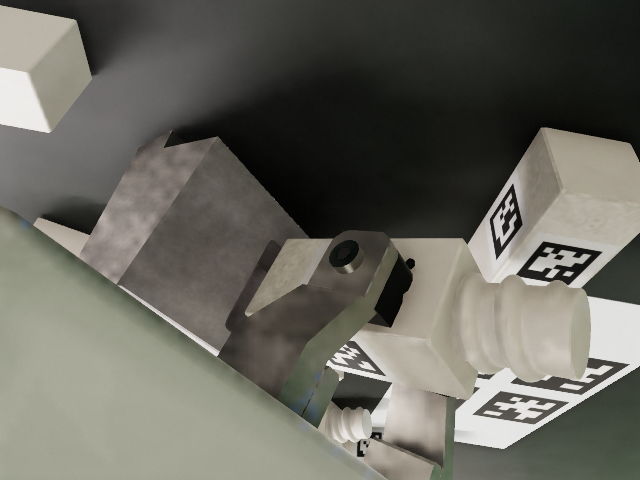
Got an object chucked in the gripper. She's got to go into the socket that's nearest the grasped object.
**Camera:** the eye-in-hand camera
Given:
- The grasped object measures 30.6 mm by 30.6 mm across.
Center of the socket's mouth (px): [278, 305]
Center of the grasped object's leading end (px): [290, 299]
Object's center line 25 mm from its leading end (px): [349, 306]
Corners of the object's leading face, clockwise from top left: [286, 237], [330, 288], [294, 360], [242, 312]
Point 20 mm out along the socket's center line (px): [323, 312]
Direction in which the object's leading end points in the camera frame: [-0.76, 0.00, 0.65]
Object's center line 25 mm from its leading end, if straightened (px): [349, 307]
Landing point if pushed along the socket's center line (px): [283, 298]
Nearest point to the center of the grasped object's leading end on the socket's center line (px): [285, 306]

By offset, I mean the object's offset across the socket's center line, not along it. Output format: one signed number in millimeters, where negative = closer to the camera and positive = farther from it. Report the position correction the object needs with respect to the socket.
-2

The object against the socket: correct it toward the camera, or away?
toward the camera

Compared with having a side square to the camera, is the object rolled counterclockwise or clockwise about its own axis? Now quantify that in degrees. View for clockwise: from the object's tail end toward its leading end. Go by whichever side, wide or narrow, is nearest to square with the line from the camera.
Clockwise, 29°

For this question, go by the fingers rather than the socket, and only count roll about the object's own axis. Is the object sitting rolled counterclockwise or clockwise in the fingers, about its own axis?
Clockwise

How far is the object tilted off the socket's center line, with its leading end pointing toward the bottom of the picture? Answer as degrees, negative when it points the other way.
1

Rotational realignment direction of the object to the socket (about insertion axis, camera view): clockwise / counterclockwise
counterclockwise

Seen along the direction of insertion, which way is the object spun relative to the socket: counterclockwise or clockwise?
It's spun clockwise.
